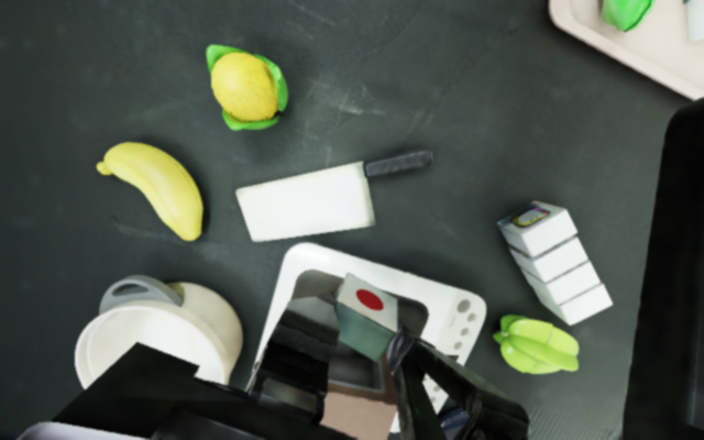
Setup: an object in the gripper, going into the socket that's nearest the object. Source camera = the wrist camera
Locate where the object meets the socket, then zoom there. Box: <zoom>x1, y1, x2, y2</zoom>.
<zoom>220, 270, 390, 440</zoom>
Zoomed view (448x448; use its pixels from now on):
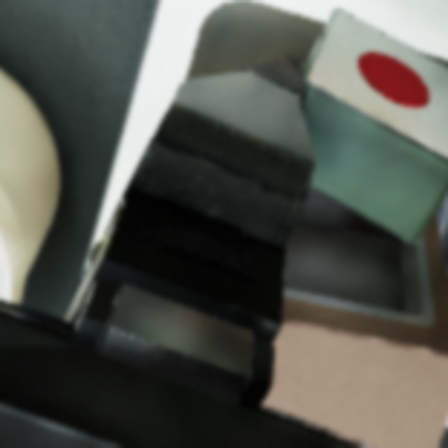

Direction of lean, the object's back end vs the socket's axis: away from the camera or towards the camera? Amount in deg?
Towards, 1 degree

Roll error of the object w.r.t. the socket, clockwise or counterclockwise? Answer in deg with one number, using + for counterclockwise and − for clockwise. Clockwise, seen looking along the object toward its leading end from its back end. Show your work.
Across its leading end, its midline runs from (280, 112) to (422, 190)
Matched to the socket, that would run from (278, 119) to (421, 182)
So it's rolled about 9° clockwise
Final answer: -9

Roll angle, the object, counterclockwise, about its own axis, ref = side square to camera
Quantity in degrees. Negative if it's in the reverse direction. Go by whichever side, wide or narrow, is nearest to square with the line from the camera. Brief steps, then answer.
Across its leading end, its midline runs from (280, 112) to (422, 190)
Square to the camera, that would run from (284, 106) to (420, 198)
So it's rolled about 10° counterclockwise
Final answer: 10

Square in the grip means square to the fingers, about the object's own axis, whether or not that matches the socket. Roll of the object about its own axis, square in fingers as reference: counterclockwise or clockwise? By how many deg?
Clockwise, 9 degrees

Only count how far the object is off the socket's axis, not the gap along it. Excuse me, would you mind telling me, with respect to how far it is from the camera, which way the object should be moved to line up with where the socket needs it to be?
Farther from the camera

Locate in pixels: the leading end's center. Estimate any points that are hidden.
(351, 151)

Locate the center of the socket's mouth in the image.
(345, 238)

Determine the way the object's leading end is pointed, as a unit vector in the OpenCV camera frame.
[-0.44, 0.86, 0.26]

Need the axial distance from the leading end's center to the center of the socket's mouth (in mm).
30.6 mm

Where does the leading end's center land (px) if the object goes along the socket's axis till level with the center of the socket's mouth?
(320, 258)
